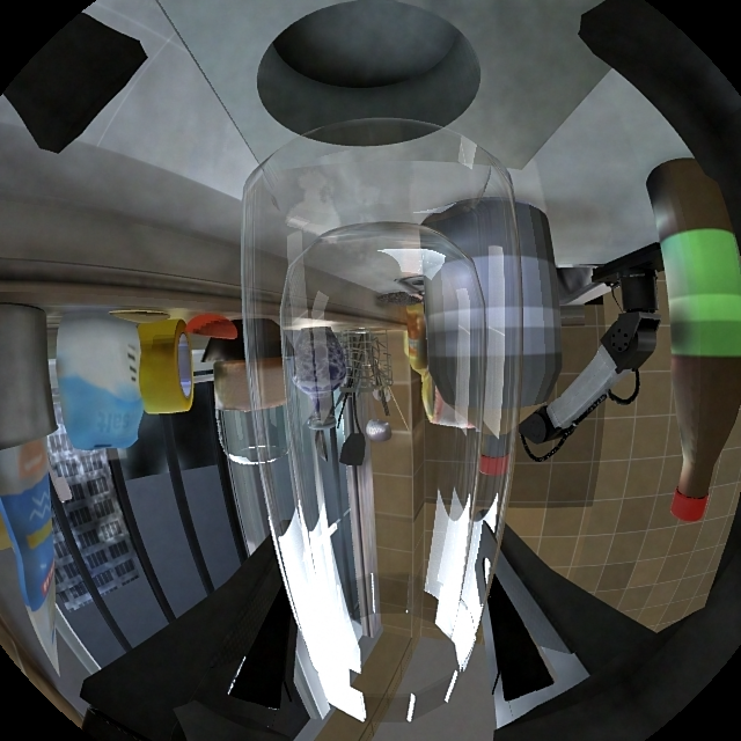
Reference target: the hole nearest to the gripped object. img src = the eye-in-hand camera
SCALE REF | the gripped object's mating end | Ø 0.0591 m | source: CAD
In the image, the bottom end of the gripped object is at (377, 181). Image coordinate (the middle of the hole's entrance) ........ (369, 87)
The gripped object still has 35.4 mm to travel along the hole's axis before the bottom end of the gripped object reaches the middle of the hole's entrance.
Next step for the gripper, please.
Tilt the gripped object's rear end 5.0° nearer to the camera, pivoting on its leading end. Move the gripped object 2.7 mm further from the camera. Then push it straight in.
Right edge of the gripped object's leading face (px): (491, 183)
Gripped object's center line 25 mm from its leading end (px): (381, 285)
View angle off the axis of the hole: 43.0°
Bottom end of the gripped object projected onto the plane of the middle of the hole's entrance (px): (369, 81)
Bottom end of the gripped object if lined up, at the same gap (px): (377, 186)
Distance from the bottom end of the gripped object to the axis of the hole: 2.7 mm
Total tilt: 5.2°
